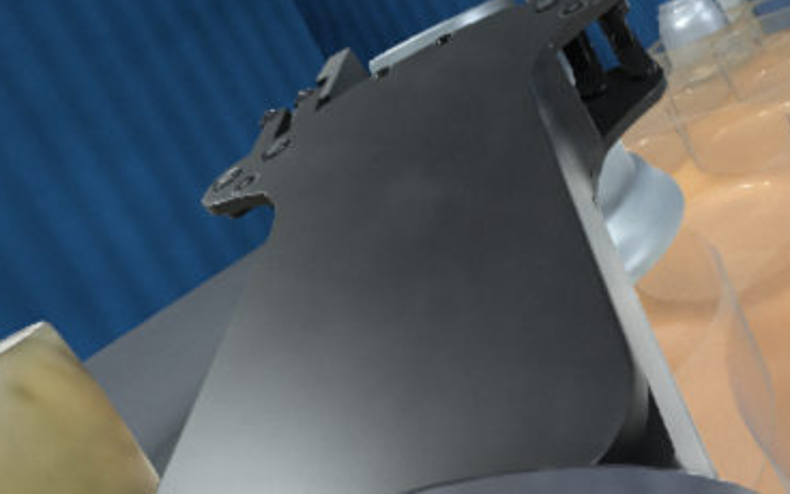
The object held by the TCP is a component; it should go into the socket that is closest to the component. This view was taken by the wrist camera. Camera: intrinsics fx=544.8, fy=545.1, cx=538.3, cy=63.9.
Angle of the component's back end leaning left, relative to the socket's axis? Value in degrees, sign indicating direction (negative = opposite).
0
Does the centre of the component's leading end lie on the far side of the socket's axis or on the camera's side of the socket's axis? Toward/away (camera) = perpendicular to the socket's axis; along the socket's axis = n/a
Far side
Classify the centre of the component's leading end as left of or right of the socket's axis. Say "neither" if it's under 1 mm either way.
Right
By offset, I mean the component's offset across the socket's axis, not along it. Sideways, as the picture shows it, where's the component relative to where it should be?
Too far right
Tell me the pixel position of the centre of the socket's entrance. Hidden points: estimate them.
(569, 313)
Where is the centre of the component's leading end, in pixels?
(555, 252)
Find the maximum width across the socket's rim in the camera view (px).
338
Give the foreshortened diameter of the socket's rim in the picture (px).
174
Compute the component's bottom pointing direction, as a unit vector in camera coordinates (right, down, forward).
[0.45, 0.89, 0.09]
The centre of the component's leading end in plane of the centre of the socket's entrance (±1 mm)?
No
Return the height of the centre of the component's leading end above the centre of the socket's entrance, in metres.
0.0167
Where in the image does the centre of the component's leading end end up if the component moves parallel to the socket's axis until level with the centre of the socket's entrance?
(577, 295)
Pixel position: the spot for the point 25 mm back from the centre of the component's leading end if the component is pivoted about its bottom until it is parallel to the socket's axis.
(520, 185)
